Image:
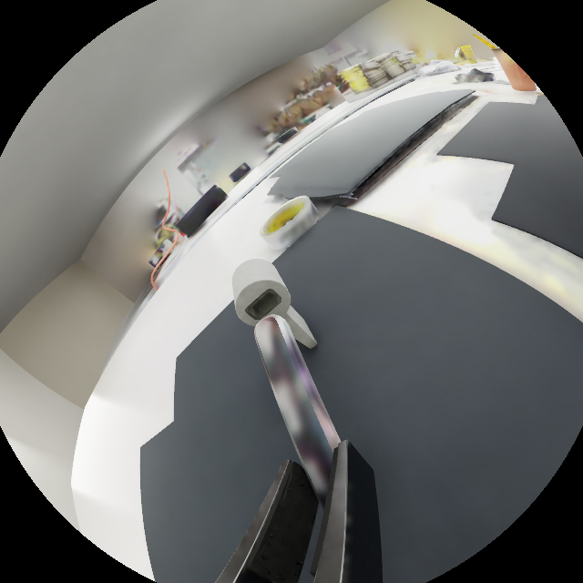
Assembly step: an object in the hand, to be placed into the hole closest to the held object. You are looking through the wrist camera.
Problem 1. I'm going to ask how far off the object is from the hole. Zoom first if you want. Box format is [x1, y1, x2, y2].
[140, 240, 400, 500]
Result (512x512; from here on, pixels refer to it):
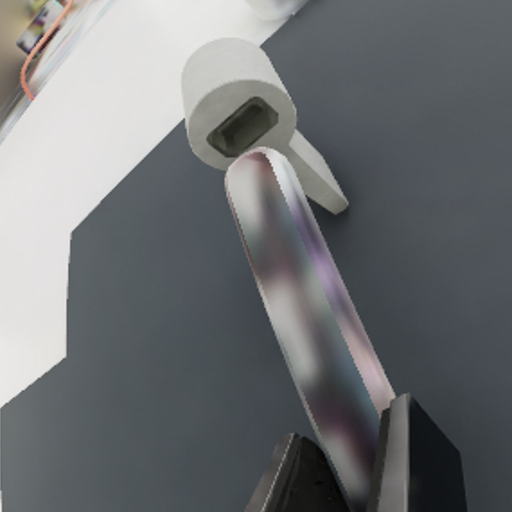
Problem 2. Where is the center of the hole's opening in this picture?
(243, 128)
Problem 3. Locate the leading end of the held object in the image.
(250, 157)
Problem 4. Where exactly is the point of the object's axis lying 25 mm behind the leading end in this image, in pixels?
(281, 237)
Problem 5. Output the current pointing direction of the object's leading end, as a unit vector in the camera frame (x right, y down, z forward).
[-0.35, -0.72, 0.59]
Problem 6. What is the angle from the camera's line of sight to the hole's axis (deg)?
36
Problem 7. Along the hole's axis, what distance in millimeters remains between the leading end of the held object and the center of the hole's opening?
24 mm
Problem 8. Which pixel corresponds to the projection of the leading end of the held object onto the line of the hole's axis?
(259, 175)
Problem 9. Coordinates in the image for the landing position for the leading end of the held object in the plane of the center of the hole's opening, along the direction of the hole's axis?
(235, 112)
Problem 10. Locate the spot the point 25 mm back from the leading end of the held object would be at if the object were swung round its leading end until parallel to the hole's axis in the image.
(273, 222)
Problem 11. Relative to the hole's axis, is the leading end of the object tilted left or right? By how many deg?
1 deg left
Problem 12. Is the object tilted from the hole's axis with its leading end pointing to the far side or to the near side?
near side
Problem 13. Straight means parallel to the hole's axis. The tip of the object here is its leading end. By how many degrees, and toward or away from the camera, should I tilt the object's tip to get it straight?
18 degrees, away from the camera.
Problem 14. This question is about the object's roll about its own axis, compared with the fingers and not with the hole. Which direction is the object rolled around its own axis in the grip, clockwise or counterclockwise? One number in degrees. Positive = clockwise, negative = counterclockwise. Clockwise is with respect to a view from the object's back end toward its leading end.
2
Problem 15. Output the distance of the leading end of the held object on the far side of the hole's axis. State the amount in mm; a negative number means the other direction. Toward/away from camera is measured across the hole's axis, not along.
-7
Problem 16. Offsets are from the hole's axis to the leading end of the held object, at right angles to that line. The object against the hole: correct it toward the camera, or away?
away
